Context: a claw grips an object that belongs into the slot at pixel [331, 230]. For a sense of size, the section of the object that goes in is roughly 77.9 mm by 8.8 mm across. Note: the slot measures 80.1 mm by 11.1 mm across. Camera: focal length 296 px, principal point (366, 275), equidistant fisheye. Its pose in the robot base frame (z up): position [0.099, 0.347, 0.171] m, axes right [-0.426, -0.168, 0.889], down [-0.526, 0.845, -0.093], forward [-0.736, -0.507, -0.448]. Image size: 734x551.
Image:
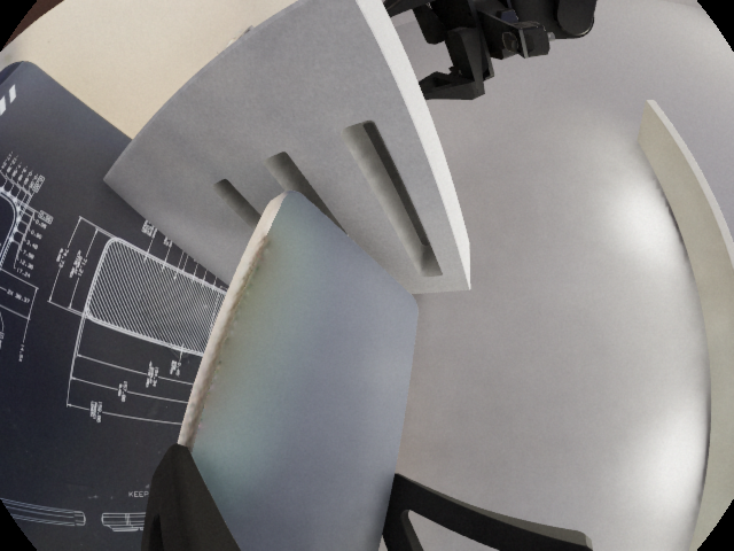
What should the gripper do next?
Twist the object 12° clockwise, as seen from its tail end. Move the object 13.0 mm left and 6.2 mm away from the camera. Then push it straight in.
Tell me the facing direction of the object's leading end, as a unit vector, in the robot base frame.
[-0.01, -1.00, 0.01]
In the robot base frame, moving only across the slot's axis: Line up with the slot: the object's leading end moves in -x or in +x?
+x
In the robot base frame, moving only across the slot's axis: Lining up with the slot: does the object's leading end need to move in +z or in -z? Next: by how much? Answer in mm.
14.0 mm -z
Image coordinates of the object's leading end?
(359, 255)
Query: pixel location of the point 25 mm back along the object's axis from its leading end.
(344, 318)
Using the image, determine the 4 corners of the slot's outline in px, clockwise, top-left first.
(260, 161), (285, 150), (381, 280), (361, 282)
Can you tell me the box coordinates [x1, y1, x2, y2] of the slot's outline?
[260, 150, 381, 282]
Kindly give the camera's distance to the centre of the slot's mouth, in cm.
12.0 cm
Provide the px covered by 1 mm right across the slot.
2.5
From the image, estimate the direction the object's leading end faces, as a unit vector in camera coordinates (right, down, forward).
[0.18, -0.84, 0.51]
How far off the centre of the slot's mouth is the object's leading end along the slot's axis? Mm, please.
12.3 mm
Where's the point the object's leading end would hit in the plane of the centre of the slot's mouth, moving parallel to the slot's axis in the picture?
(365, 229)
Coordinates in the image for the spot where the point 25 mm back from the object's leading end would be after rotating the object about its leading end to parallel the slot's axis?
(345, 318)
